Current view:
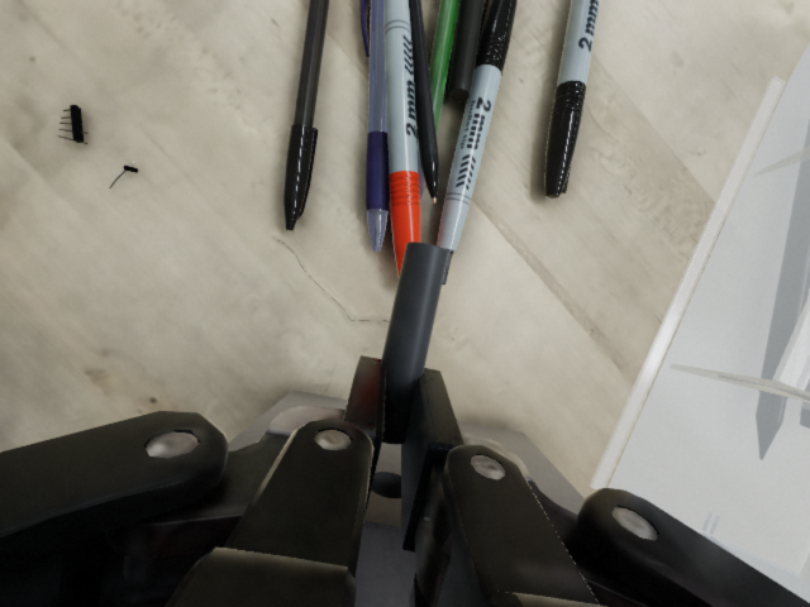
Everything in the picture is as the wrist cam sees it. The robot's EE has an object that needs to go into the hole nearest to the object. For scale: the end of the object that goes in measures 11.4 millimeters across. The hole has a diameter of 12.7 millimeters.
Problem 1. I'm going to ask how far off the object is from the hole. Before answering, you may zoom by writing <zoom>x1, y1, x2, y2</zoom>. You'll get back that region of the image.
<zoom>210, 280, 500, 570</zoom>
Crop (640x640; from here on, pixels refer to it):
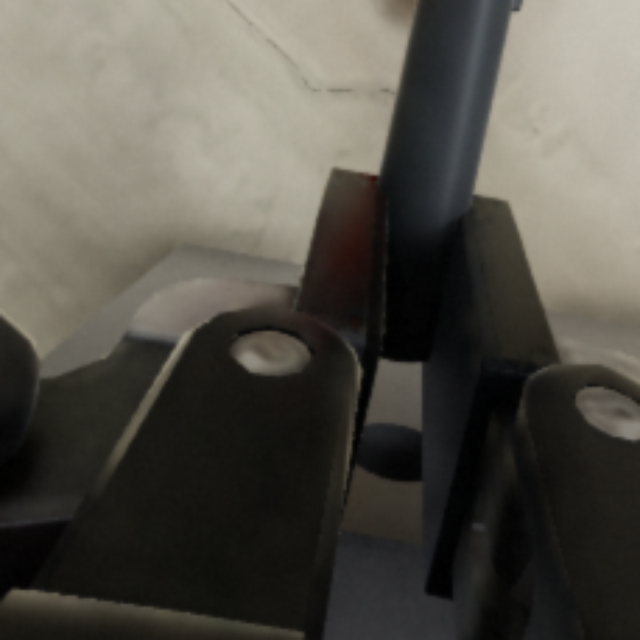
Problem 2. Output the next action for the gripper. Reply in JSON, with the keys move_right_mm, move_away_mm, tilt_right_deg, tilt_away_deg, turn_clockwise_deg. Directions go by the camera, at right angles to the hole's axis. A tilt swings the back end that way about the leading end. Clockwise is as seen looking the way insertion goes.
{"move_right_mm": 2.9, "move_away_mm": 5.1, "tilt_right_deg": -1, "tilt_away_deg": -1, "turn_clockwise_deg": 0}
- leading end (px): [392, 342]
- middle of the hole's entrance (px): [395, 450]
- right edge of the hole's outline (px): [446, 461]
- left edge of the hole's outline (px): [345, 440]
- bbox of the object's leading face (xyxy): [344, 321, 439, 364]
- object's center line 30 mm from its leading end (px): [445, 92]
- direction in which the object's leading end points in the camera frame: [-0.21, 0.98, 0.00]
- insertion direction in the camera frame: [-0.19, 0.98, 0.01]
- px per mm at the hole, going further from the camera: 4.4
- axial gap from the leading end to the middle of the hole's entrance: 15.3 mm
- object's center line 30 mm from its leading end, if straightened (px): [439, 91]
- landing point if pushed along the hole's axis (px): [368, 469]
